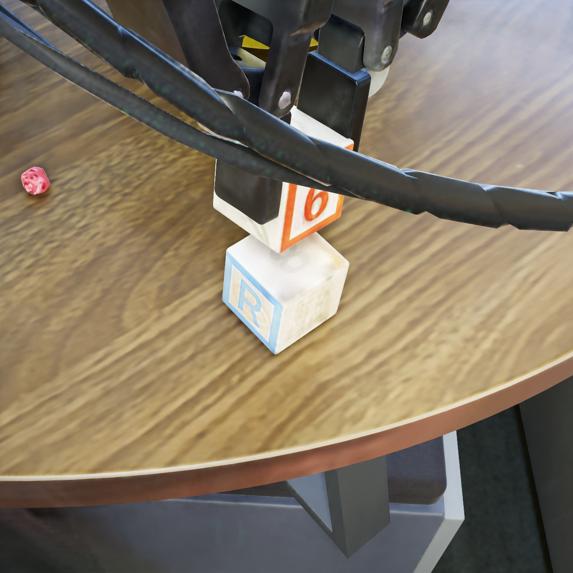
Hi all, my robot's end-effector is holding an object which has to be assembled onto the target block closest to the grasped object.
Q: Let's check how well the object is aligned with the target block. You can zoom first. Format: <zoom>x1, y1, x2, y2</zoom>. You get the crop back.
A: <zoom>210, 130, 440, 360</zoom>
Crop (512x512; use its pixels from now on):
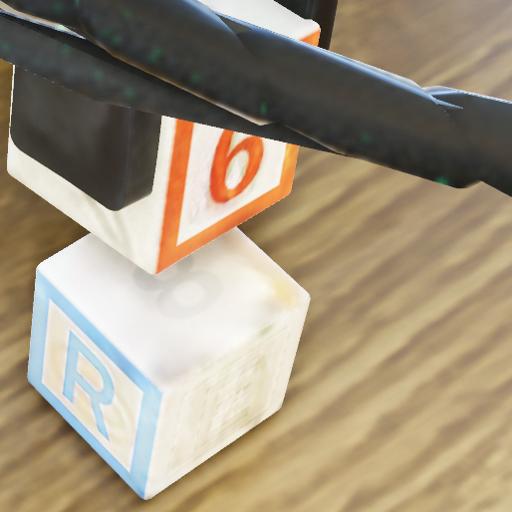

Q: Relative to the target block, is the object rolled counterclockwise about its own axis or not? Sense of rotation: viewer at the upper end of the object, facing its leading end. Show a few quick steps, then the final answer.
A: Across its leading end, its midline runs from (75, 134) to (226, 237)
Matched to the target block, that would run from (80, 132) to (221, 240)
So it's rolled about 4° counterclockwise
Final answer: Yes

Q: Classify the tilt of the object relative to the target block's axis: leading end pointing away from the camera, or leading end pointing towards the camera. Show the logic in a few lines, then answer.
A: If it were straight, the object would be seen about 41° from end-on
It's seen about 53° from end-on
Its upper end leans 53 - 41 = 12° away from the camera, so its leading end points towards the camera
Final answer: Towards

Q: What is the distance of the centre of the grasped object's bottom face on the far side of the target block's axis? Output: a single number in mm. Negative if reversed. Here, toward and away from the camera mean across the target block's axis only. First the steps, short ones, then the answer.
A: Leading end at (149, 185), target block at (174, 279)
Gap along the axis ≈ 6.5 mm
Pushed straight on, it lands at (145, 214)
Its miss has a component of 60.5 px away from the camera
Scale that way ≈ 5.32 px/mm
Offset = 60.5 / 5.32 = 11.4 mm
Final answer: 11.4

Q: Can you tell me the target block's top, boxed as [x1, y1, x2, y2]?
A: [32, 172, 316, 395]

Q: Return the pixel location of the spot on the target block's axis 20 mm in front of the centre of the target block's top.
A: (187, 187)
